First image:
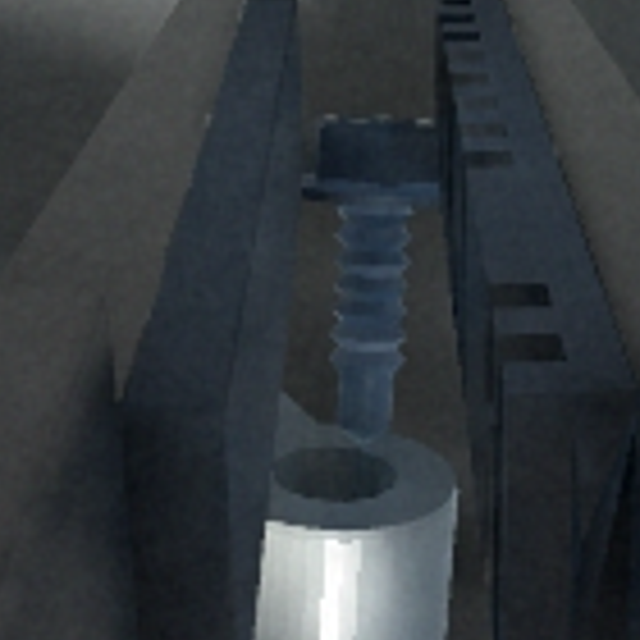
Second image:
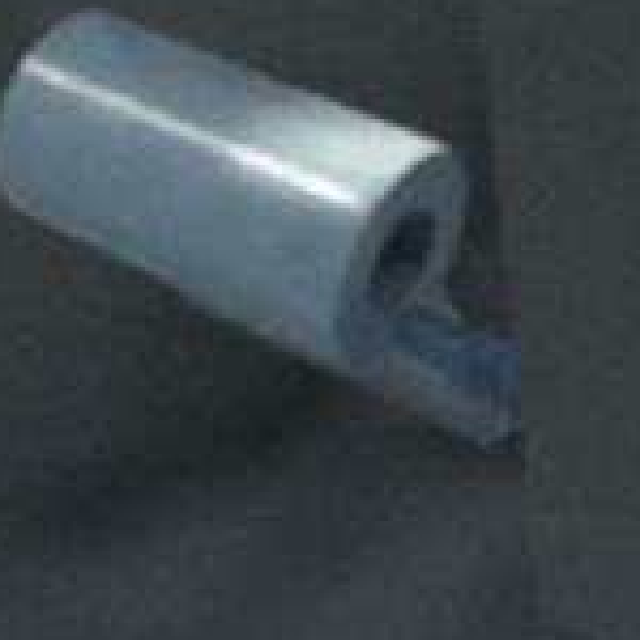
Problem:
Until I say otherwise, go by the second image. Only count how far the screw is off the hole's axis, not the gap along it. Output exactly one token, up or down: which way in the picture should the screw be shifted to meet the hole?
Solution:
up
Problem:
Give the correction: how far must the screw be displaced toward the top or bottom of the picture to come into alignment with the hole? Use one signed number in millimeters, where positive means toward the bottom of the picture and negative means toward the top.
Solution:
-4 mm
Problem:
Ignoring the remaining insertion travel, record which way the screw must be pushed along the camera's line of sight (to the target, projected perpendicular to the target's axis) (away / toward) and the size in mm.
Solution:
Toward, 2 mm
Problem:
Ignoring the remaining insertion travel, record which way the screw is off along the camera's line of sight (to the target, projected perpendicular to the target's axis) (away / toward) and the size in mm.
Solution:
Away, 2 mm
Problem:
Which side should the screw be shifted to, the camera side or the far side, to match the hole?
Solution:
The camera side, 2 mm.
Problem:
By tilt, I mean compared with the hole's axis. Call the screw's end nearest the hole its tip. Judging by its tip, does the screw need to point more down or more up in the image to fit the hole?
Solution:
down
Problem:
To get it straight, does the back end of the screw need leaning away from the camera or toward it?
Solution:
Toward the camera
